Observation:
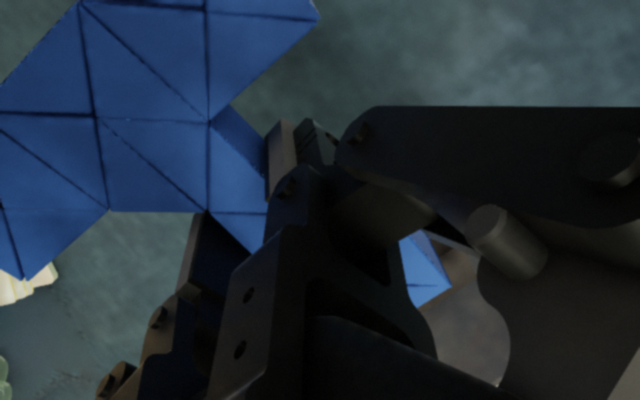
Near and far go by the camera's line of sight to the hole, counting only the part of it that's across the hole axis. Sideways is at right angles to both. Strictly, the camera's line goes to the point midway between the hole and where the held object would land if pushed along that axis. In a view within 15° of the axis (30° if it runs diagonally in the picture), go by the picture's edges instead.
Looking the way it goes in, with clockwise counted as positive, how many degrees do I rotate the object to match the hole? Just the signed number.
+3
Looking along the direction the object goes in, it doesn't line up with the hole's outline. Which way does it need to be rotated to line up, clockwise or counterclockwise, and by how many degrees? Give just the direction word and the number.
clockwise 3
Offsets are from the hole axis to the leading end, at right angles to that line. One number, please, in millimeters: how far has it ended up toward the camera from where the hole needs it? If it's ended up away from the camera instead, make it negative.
+20.7 mm
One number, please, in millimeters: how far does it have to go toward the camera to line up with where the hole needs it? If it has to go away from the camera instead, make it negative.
-20.7 mm
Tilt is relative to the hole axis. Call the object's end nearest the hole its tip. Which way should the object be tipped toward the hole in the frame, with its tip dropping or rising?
rising
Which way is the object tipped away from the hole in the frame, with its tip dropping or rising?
dropping
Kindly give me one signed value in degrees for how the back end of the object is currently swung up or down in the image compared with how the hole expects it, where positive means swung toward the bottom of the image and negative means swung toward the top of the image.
-2°
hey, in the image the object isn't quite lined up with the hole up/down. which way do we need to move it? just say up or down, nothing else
up
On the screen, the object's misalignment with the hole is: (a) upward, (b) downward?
(b) downward
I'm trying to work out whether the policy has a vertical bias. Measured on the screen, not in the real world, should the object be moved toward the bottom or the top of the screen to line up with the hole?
Top
